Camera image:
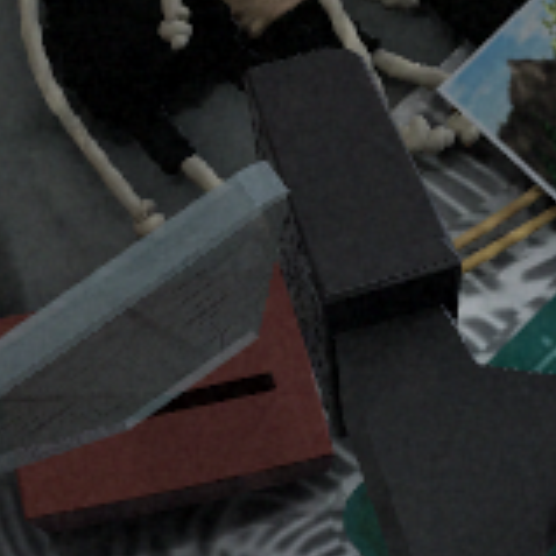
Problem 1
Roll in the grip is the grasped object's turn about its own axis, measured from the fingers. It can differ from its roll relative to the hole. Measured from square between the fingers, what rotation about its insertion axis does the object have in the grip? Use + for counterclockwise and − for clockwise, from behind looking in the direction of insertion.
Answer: 21°
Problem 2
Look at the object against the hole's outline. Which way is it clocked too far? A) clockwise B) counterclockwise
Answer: B
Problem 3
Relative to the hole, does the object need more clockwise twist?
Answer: Yes.
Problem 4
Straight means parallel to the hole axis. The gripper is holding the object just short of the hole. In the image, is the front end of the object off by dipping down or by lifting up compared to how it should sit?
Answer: up
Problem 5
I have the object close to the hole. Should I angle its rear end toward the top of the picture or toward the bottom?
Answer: Top
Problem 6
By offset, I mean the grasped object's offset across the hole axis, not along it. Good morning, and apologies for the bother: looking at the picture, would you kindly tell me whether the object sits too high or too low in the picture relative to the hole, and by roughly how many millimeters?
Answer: Too high, by 2.4 mm
